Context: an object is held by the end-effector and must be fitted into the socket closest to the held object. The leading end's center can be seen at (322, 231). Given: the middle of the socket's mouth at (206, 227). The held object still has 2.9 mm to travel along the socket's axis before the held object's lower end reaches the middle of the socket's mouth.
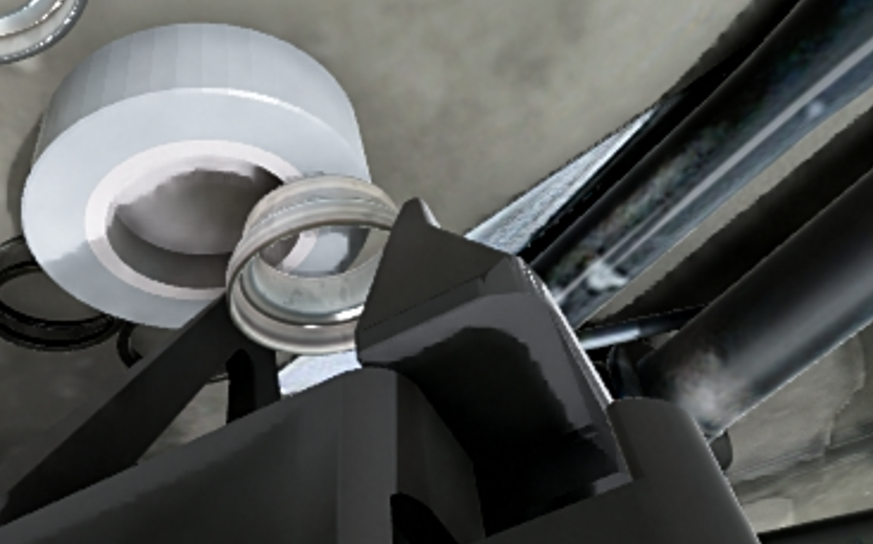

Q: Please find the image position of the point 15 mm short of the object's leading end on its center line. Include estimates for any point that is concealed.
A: (330, 284)

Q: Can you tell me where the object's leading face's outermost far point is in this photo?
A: (322, 281)

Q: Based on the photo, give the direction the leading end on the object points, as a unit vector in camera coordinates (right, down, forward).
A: [-0.17, -0.64, 0.75]

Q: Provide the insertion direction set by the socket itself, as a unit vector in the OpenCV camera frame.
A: [-0.17, -0.65, 0.74]

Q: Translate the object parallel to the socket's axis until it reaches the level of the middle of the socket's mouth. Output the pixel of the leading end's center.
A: (321, 221)

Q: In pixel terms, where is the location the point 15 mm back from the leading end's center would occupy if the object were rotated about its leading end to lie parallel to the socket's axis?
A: (330, 285)

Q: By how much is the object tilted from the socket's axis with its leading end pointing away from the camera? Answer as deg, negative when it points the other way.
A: 0
